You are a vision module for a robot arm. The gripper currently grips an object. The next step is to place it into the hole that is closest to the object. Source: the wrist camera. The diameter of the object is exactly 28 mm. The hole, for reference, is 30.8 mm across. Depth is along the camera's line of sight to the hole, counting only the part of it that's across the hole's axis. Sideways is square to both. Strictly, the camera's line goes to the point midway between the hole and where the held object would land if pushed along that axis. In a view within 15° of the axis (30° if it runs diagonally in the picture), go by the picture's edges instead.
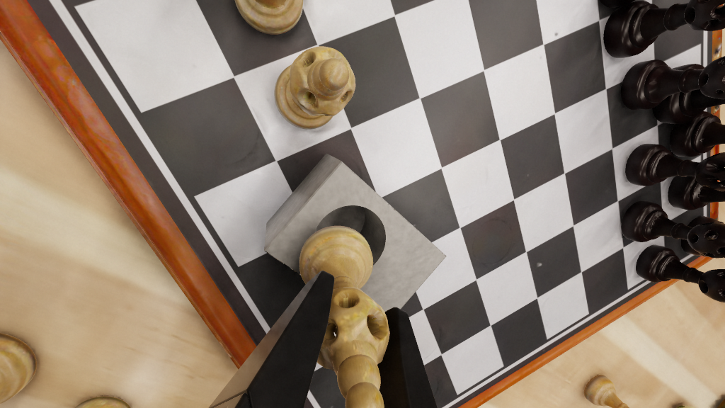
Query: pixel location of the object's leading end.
(335, 256)
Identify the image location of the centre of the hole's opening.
(350, 241)
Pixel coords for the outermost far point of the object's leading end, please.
(350, 281)
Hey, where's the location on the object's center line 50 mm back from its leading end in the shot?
(350, 352)
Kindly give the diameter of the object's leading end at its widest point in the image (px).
69 px
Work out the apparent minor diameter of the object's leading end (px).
61 px
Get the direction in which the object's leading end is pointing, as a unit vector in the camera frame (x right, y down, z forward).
[-0.15, -0.31, 0.94]
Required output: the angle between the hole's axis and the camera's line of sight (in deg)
25 deg
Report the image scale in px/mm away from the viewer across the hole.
2.2
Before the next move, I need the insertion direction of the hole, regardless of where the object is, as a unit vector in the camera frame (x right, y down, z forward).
[-0.27, -0.24, 0.93]
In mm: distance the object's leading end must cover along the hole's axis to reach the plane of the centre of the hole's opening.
2.6 mm
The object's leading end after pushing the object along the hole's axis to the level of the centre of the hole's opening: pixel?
(334, 253)
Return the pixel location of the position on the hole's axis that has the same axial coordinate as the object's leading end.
(351, 244)
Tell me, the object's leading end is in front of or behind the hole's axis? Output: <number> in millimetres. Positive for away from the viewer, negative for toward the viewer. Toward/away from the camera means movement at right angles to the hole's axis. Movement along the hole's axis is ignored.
1.0
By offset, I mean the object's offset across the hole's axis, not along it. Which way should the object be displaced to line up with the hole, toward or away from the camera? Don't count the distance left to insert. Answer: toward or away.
toward
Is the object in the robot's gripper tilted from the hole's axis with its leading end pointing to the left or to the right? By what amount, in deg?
Right, 8 deg
